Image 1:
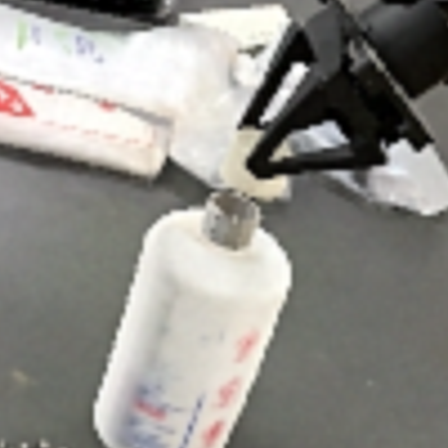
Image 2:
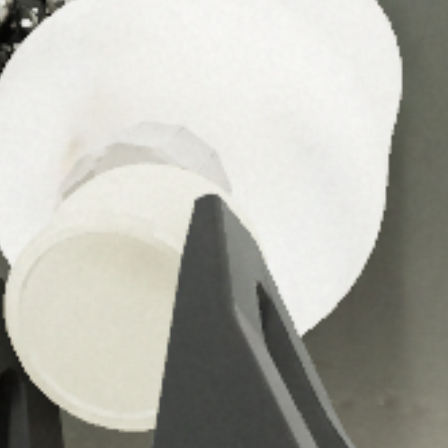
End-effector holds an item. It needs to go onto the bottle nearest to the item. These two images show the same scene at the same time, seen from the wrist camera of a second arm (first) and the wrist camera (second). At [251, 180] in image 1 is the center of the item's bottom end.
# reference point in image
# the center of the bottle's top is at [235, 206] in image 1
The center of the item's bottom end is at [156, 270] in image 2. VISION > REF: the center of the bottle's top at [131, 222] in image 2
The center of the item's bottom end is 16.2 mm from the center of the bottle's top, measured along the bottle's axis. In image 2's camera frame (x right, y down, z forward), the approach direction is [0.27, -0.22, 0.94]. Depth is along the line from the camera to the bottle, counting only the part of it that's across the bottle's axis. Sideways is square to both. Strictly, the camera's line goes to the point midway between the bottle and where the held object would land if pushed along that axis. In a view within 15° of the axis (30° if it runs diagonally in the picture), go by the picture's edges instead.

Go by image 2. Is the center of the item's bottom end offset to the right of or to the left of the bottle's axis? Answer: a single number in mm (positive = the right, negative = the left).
9.1
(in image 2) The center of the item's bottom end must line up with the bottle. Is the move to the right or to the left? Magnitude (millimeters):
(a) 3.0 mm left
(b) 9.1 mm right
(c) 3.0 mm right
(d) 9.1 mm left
d
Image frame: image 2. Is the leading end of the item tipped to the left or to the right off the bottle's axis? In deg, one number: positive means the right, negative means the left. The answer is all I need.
1.4
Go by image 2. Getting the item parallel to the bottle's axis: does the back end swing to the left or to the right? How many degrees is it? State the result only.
1.4° right
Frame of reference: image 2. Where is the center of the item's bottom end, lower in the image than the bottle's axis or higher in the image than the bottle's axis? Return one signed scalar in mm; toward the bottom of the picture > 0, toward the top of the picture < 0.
3.1
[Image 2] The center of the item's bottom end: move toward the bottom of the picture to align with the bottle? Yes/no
no
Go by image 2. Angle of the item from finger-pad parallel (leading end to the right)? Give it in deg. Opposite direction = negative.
0.1
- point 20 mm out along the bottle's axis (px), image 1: [244, 178]
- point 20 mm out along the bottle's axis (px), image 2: [100, 256]
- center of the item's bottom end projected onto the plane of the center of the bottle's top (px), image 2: [176, 242]
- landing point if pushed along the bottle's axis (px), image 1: [244, 202]
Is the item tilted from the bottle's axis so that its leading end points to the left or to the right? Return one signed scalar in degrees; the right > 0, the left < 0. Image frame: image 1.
-0.7
